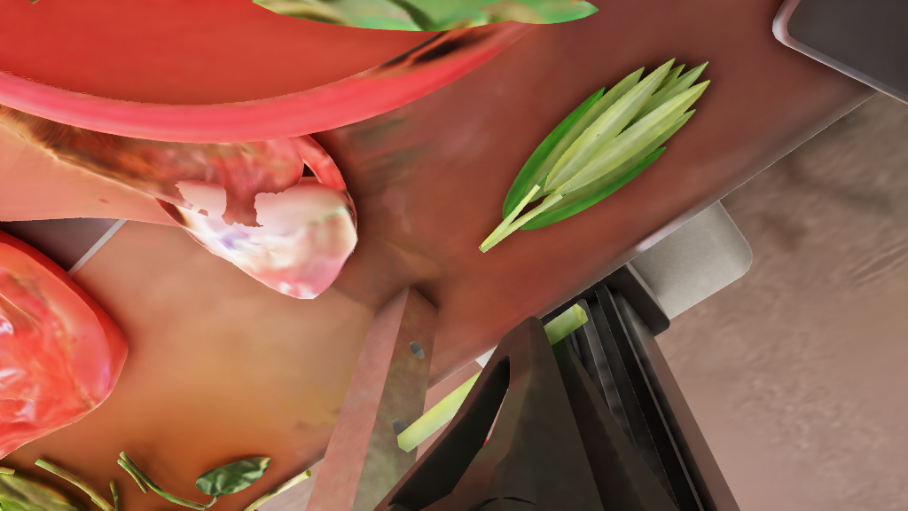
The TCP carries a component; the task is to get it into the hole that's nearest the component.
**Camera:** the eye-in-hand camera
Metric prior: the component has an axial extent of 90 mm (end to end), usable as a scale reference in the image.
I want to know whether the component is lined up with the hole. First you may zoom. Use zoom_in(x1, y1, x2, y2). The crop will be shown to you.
zoom_in(310, 341, 480, 511)
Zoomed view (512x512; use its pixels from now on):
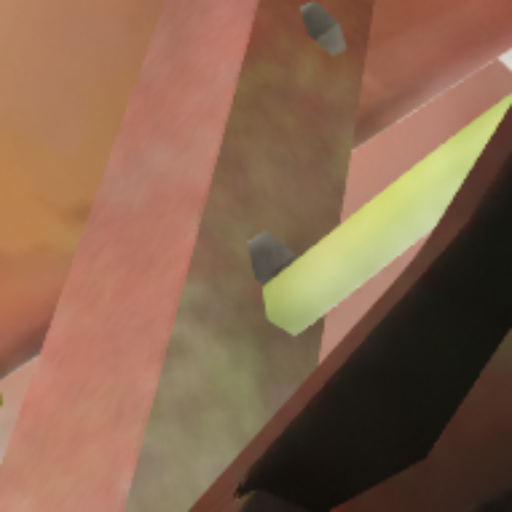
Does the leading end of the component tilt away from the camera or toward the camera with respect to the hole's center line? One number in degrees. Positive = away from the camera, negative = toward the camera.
16
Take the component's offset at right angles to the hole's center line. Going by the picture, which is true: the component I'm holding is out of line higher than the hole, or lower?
lower
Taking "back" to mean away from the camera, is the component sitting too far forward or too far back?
too far forward
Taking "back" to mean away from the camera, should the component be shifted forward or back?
back
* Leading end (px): x=288, y=304
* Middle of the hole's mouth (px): x=276, y=266
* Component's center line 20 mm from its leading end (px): x=381, y=236
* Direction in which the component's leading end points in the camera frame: [-0.58, 0.58, 0.57]
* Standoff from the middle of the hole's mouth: 9.6 mm
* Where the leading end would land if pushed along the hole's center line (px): x=234, y=342
